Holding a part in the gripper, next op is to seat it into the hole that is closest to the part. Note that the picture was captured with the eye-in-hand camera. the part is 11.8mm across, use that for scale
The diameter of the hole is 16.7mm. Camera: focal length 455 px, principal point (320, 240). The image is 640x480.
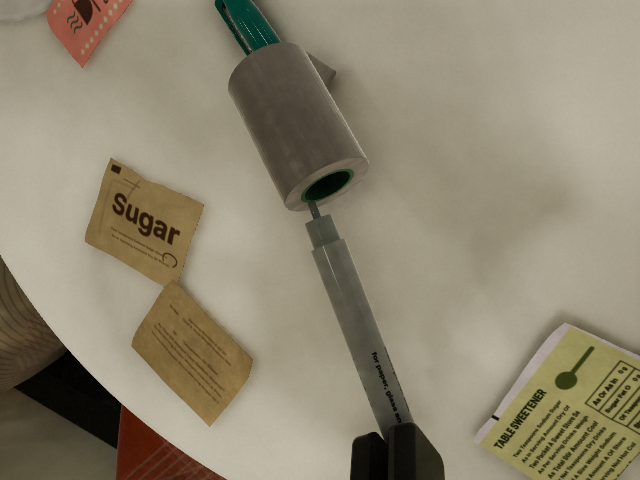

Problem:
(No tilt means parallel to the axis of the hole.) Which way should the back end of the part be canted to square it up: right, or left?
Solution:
It should be canted right.
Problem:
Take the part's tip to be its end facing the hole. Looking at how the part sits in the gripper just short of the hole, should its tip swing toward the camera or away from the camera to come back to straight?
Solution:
Its tip should swing 11.3° away from the camera.
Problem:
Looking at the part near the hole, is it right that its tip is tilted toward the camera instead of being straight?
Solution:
Yes
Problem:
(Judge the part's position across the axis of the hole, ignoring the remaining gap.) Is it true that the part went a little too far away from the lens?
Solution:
No
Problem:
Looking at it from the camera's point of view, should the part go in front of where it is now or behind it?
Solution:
behind
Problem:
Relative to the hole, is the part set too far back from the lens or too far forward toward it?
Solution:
Too far forward toward the lens, 2.7 mm.
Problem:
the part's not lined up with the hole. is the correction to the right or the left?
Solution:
to the right
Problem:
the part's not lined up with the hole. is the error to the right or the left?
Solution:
to the left
